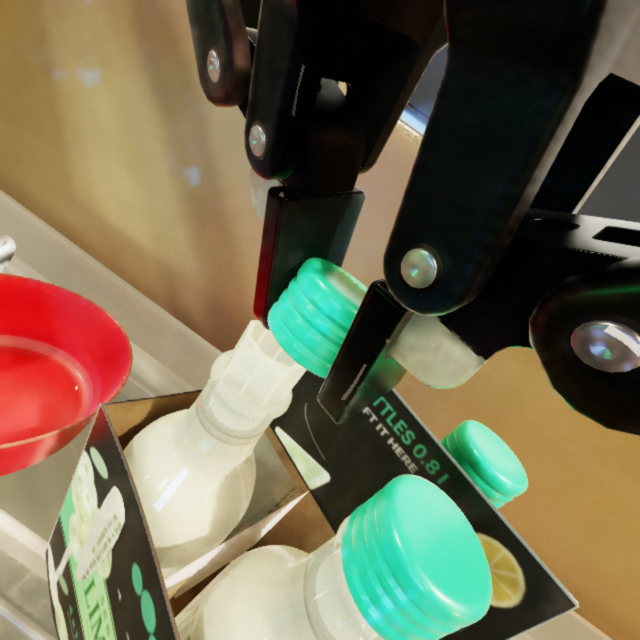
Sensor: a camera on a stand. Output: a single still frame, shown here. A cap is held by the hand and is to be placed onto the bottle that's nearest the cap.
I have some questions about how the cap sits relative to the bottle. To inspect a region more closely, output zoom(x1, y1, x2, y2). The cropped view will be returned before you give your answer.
zoom(180, 230, 420, 470)
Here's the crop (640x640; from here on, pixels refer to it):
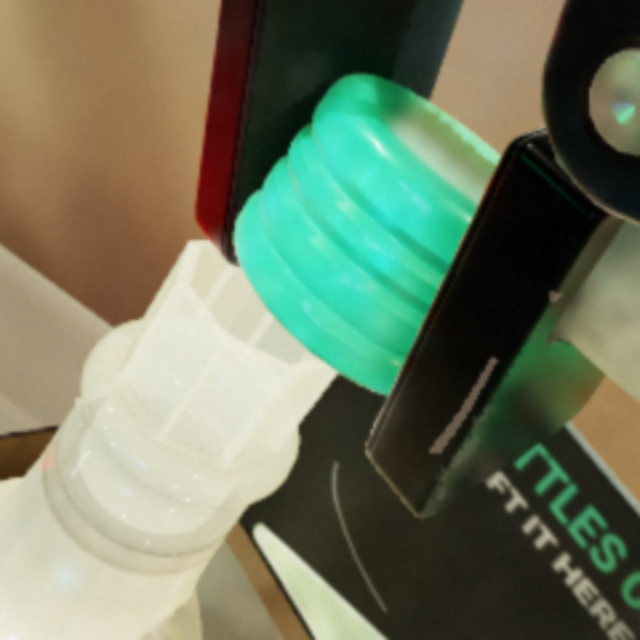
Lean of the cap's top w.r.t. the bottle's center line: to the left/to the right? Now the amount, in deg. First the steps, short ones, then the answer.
Lower end at (348, 303)
10 mm back along its center line: (413, 223)
If it were straight, that would be at (407, 222)
The difference has a component of 5.1 px to the right
At about 11.36 px/mm, that's 5.1 / 11.36 = 0.4 mm
Its top leans asin(0.4 / 10) = 2° that way, so its lower end points to the left
Answer: right, 2 deg
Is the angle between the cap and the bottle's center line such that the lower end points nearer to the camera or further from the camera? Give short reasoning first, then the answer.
Lower end at (348, 303)
10 mm back along its center line: (413, 223)
If it were straight, that would be at (407, 222)
The difference has a component of 3.5 px further from the camera
At about 4.36 px/mm, that's 3.5 / 4.36 = 0.8 mm
Its top leans asin(0.8 / 10) = 5° that way, so its lower end points nearer to the camera
Answer: nearer
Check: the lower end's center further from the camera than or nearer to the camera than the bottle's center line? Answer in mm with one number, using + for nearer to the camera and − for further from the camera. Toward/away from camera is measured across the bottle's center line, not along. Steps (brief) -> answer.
Lower end at (348, 303), bottle at (267, 301)
Gap along the axis ≈ 8.6 mm
Pushed straight on, it lands at (302, 365)
Its miss has a component of 32.4 px nearer to the camera
Scale that way ≈ 5.56 px/mm
Offset = 32.4 / 5.56 = 5.8 mm
Answer: +5.8
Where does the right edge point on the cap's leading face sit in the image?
(457, 387)
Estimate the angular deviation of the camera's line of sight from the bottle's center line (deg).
58 deg
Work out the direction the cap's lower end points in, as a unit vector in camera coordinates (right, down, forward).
[-0.58, 0.74, 0.34]
